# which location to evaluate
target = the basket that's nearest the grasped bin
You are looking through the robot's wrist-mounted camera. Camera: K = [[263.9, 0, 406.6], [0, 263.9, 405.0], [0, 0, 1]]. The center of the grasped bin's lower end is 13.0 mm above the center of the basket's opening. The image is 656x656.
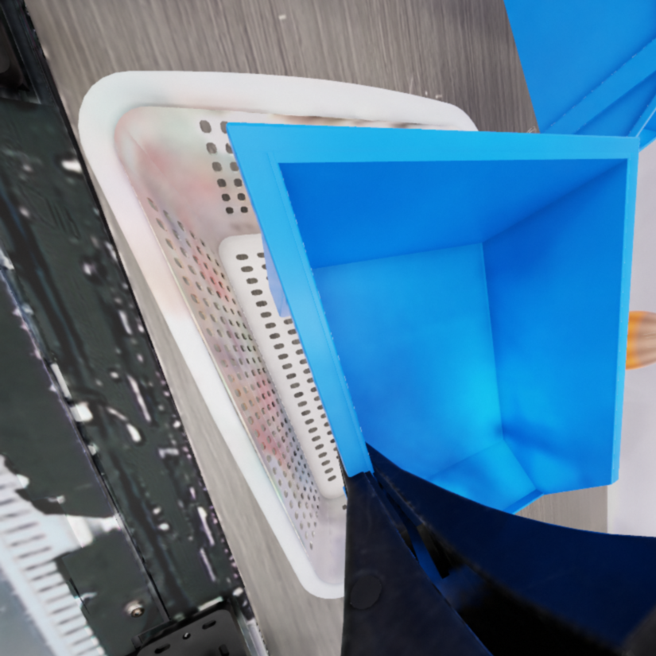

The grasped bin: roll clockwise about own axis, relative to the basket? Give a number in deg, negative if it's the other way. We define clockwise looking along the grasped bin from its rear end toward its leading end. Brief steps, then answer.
Across its leading end, its midline runs from [394, 253] to [440, 472]
Matched to the basket, that would run from [391, 254] to [442, 471]
So it's rolled about 1° clockwise
So: 1
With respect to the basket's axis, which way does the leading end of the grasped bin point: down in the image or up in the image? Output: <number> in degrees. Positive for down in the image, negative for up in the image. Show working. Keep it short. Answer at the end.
Leading end at [420, 378]
50 mm back along its center line: [458, 388]
If it were straight, that would be at [460, 381]
The difference has a component of 7.4 px down in the image
At about 1.59 px/mm, that's 7.4 / 1.59 = 4.7 mm
Its rear end leans asin(4.7 / 50) = 5° that way, so its leading end points up in the image
So: -5
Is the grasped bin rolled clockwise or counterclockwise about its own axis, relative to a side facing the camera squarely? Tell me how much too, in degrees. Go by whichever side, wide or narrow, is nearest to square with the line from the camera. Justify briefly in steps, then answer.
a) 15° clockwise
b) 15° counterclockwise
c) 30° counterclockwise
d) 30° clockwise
Across its leading end, its midline runs from [394, 253] to [440, 472]
Square to the camera, that would run from [451, 263] to [392, 482]
So it's rolled about 30° counterclockwise
So: c
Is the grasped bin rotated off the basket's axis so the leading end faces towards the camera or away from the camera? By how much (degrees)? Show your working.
If it were straight, the grasped bin would be seen about 31° from end-on
It's seen about 30° from end-on
Its rear end leans 31 - 30 = 1° towards the camera, so its leading end points away from the camera
So: Away, 1°
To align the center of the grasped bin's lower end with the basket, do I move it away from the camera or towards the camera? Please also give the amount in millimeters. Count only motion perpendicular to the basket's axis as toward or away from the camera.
Towards, 10.6 mm
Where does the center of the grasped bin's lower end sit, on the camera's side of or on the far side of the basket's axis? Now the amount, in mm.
Far side, 10.6 mm
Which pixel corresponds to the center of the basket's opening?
[401, 357]
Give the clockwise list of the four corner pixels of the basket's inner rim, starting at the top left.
[75, 93], [473, 123], [530, 461], [326, 600]
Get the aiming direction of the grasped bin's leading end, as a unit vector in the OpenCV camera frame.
[-0.43, -0.22, 0.88]
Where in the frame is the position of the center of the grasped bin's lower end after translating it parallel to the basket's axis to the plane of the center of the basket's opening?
[412, 377]
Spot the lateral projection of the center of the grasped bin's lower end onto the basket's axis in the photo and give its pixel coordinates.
[408, 356]
